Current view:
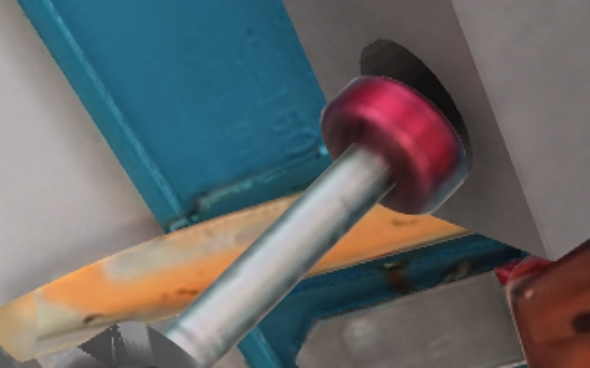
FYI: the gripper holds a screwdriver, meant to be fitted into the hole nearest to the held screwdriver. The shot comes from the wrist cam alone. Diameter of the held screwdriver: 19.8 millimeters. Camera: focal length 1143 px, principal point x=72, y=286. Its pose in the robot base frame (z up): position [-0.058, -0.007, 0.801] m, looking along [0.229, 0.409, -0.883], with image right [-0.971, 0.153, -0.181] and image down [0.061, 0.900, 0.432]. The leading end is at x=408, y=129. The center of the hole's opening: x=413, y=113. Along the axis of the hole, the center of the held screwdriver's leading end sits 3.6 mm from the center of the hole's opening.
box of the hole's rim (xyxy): [359, 38, 472, 184]
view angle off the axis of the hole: 65.5°
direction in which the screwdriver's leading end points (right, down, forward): [0.71, -0.68, 0.19]
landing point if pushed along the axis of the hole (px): x=430, y=115
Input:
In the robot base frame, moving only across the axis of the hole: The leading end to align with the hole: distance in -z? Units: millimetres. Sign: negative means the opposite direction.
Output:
4
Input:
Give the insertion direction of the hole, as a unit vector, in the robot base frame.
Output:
[-0.82, -0.32, -0.48]
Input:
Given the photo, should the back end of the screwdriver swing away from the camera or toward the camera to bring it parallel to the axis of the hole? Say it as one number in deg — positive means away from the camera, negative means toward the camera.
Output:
4.9
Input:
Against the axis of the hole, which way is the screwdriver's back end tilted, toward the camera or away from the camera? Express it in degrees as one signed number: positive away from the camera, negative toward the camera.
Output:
-4.9
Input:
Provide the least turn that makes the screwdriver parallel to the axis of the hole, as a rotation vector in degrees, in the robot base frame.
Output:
[1, 9, -7]
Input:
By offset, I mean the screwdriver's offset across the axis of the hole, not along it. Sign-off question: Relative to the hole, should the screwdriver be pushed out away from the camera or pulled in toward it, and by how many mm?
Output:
Out away from the camera, 4 mm
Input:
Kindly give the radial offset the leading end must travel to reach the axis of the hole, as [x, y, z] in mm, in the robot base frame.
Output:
[1.8, 0.6, -3.6]
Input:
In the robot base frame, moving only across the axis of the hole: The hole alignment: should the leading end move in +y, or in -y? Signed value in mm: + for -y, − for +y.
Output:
-1
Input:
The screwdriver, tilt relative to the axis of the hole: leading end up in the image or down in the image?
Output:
up
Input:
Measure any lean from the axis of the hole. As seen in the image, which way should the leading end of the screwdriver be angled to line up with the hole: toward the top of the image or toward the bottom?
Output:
bottom
